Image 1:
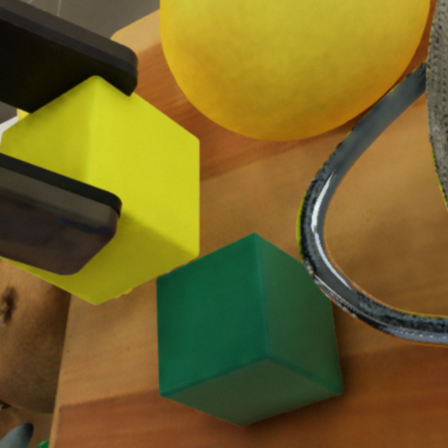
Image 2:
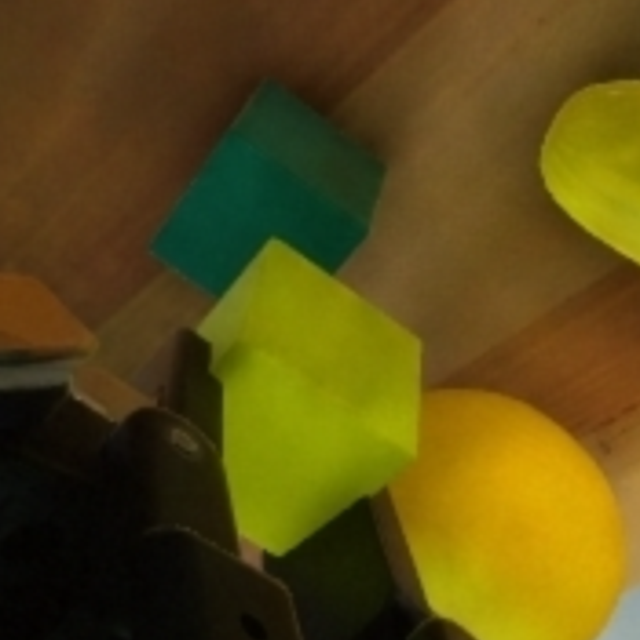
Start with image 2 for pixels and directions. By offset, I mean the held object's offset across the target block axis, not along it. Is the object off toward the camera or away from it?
away
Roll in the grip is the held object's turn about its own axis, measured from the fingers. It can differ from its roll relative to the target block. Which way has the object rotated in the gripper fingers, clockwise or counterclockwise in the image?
Counterclockwise
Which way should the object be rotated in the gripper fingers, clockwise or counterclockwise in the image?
Clockwise
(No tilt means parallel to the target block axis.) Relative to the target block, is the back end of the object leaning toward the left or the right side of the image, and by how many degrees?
Toward the right side, 4 degrees
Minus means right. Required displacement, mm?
13.4 mm
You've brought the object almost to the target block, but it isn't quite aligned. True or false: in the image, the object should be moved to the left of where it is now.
True
